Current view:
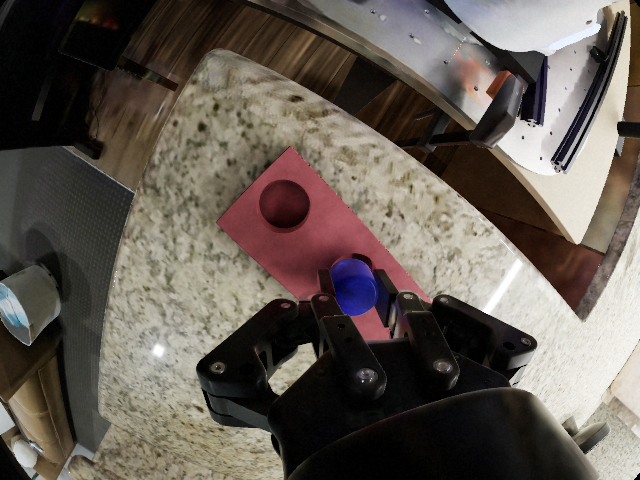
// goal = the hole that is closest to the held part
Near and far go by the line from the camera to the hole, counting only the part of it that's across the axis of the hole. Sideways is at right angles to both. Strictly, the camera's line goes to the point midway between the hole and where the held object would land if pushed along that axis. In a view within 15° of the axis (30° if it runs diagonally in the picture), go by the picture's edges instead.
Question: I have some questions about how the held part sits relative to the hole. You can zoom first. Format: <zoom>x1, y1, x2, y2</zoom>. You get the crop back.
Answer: <zoom>280, 220, 390, 330</zoom>
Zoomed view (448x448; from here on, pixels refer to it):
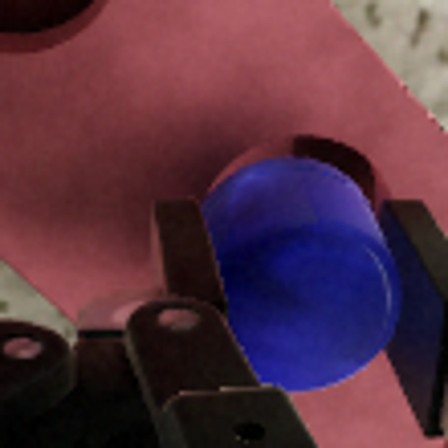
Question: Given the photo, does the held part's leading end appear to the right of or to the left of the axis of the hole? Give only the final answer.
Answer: left
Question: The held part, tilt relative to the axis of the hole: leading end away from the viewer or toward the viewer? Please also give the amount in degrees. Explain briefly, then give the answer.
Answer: If it were straight, the held part would be seen about 26° from end-on
It's seen about 31° from end-on
Its back end leans 31 - 26 = 5° away from the viewer, so its leading end points toward the viewer
Answer: toward, 5°
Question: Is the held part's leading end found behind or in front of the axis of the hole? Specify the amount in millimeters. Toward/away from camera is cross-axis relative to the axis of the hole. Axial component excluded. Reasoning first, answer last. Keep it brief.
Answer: Leading end at (281, 241), hole at (297, 231)
Gap along the axis ≈ 8.0 mm
Pushed straight in, it lands at (273, 222)
Its miss has a component of 18.3 px toward the viewer
Scale that way ≈ 5.29 px/mm
Offset = 18.3 / 5.29 = 3.5 mm
Answer: in front, 3.5 mm
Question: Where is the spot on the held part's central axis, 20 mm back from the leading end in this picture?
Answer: (302, 307)
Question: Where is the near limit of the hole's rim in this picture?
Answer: (259, 145)
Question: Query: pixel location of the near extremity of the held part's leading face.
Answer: (247, 164)
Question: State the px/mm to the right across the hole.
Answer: 5.9
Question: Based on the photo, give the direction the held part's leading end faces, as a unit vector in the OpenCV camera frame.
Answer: [-0.06, -0.36, 0.93]
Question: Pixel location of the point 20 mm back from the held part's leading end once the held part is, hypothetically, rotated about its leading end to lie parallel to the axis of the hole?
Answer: (304, 297)
